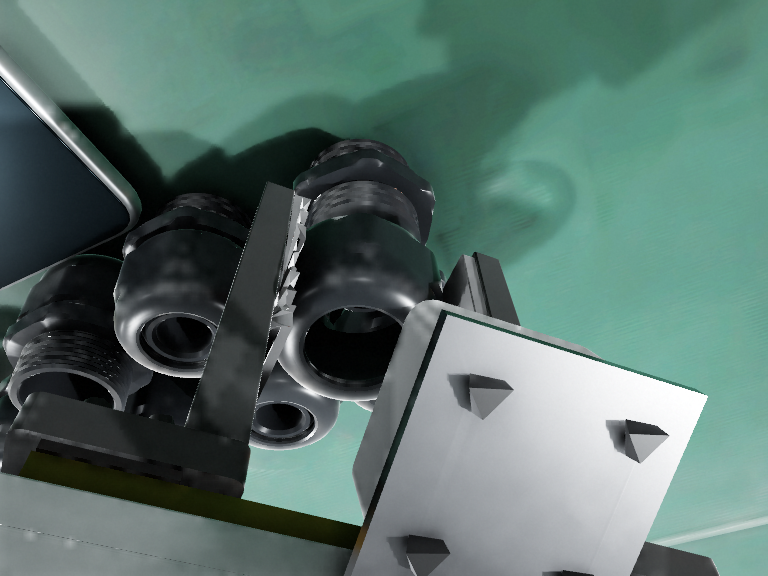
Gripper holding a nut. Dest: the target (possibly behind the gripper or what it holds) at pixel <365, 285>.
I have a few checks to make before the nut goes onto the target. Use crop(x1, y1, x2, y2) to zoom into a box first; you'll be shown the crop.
crop(210, 150, 460, 400)
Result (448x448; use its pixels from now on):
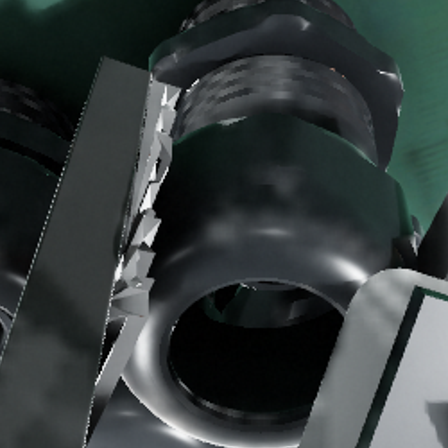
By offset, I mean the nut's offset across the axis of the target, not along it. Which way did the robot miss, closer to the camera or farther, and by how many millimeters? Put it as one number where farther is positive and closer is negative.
-7.2 mm
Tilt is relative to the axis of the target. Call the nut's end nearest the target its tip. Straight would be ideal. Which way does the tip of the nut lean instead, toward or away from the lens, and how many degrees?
Away from the lens, 9°
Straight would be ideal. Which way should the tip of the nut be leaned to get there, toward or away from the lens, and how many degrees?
Toward the lens, 9°
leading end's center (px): (262, 233)
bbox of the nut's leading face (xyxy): [124, 113, 399, 338]
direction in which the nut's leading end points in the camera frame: [-0.03, -0.58, 0.81]
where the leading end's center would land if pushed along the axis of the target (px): (260, 208)
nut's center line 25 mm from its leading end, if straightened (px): (268, 371)
